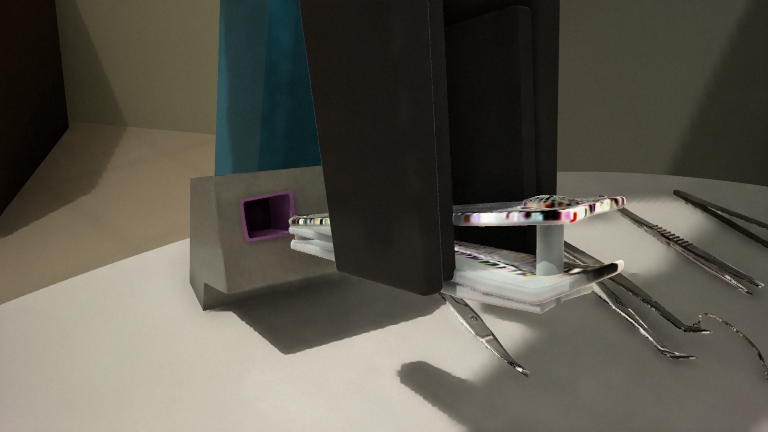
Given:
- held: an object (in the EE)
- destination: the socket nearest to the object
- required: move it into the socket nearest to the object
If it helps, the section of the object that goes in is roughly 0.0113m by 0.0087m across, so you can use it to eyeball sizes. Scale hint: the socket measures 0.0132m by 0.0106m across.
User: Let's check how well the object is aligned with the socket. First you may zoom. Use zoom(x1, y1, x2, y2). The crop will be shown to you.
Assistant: zoom(200, 120, 360, 280)
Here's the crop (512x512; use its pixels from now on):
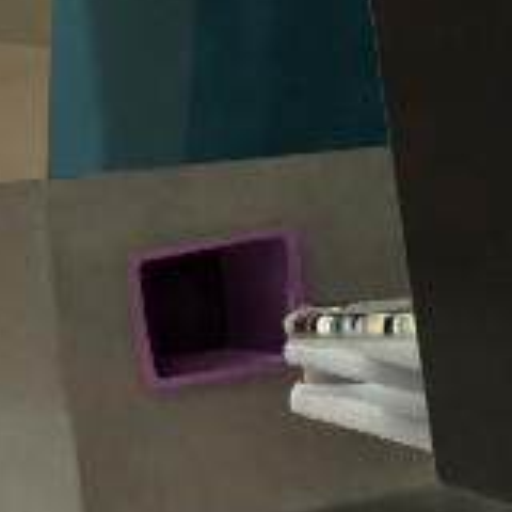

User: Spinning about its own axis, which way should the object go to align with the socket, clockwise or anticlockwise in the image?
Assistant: It should go anticlockwise.

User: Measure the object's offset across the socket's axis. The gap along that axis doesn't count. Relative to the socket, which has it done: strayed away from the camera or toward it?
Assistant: away

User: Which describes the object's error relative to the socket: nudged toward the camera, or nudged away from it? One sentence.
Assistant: It's nudged away from the camera.

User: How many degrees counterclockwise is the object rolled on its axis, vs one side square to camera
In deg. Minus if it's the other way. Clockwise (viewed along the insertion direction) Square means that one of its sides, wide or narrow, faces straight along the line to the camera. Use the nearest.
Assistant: 11.5

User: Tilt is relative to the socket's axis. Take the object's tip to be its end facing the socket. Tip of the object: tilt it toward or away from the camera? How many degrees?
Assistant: Away, 5.7°

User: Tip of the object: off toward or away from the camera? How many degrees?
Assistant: Toward, 5.7°
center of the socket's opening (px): (220, 306)
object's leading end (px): (315, 351)
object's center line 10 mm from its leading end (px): (386, 358)
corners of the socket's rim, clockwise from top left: (136, 253), (286, 235), (300, 356), (152, 380)
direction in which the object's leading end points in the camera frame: [-0.62, -0.03, 0.78]
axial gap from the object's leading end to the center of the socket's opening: 1.88 cm
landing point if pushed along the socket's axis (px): (224, 339)
